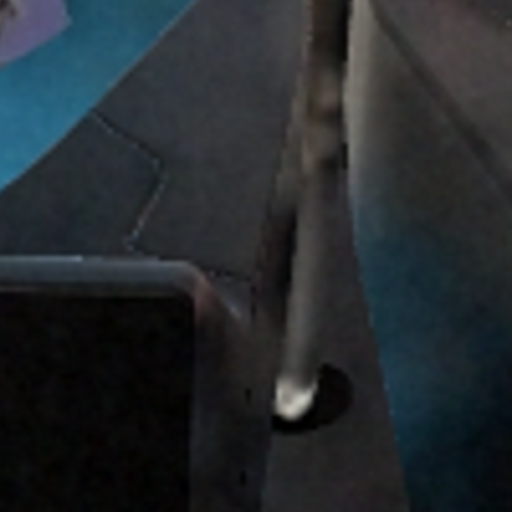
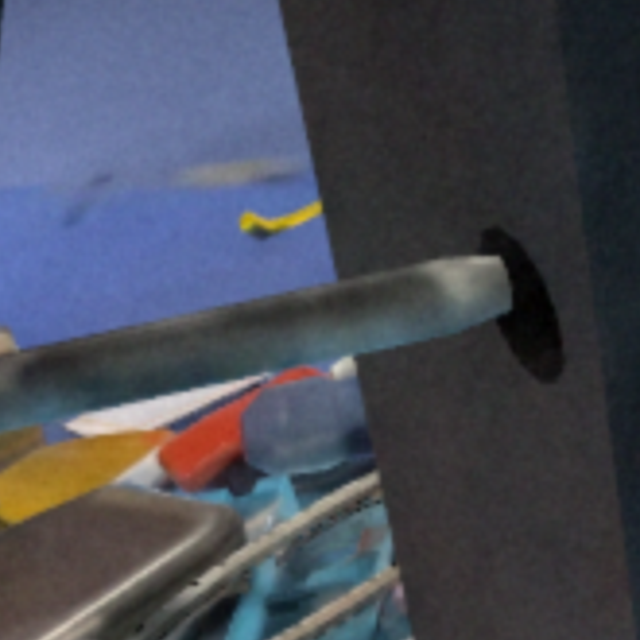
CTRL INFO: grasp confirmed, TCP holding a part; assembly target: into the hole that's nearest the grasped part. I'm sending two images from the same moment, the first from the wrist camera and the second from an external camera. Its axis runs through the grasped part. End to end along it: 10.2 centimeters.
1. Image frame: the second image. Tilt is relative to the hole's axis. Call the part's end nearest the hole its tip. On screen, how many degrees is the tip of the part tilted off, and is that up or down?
9.0°, down

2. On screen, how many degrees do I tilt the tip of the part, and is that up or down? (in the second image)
9.0°, up

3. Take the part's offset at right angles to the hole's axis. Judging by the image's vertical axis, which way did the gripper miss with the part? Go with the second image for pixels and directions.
Up

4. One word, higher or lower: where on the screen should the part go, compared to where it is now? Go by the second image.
lower

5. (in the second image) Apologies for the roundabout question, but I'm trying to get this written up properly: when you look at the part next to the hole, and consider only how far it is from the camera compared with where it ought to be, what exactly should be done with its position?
Move it farther from the camera

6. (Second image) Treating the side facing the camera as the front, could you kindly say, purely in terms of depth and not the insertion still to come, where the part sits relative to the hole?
In front of it

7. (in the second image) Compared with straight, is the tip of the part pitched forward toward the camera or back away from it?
The tip is pitched forward toward the camera.
